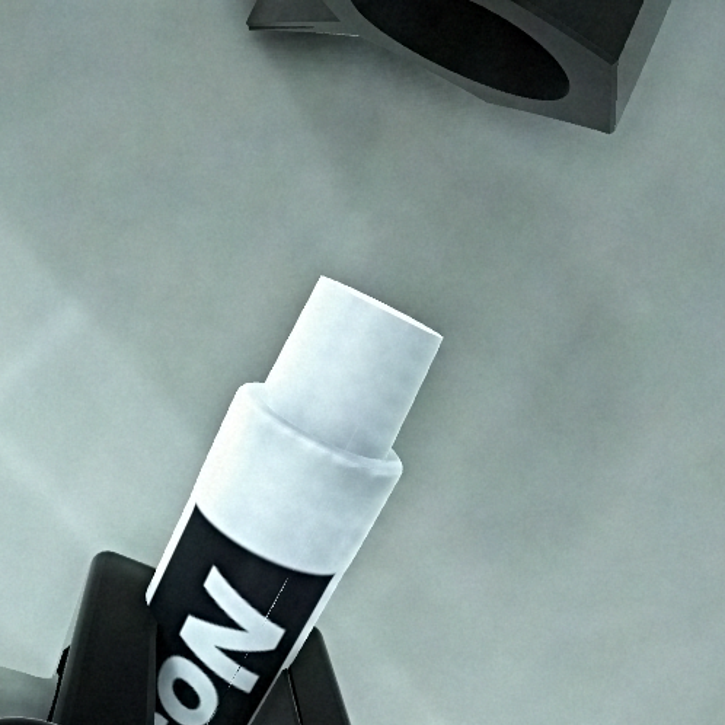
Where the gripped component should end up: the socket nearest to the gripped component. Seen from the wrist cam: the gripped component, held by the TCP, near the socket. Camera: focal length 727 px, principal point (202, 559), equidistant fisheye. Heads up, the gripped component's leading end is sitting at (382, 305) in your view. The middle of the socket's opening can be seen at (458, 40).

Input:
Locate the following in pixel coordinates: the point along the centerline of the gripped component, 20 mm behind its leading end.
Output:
(287, 495)

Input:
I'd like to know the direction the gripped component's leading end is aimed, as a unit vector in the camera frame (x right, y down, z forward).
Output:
[0.39, -0.81, -0.45]

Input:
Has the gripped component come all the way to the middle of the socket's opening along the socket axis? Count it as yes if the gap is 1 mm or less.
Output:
no

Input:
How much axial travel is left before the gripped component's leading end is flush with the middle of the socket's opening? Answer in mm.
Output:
26.6 mm

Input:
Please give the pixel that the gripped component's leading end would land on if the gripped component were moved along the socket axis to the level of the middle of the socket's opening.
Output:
(505, 49)

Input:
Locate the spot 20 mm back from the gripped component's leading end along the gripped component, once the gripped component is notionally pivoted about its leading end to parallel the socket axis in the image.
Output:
(287, 495)

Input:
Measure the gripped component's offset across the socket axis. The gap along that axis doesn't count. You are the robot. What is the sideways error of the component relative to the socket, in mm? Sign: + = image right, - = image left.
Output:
+4.1 mm

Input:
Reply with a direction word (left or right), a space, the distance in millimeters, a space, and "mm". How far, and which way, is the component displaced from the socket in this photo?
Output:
right 4.1 mm

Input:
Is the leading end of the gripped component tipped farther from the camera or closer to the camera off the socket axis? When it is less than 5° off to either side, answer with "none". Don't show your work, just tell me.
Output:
none

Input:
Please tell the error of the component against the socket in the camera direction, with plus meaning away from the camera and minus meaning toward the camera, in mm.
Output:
-3.6 mm

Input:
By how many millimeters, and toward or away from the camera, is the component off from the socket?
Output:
3.6 mm toward the camera.

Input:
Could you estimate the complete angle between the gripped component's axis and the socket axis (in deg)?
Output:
0
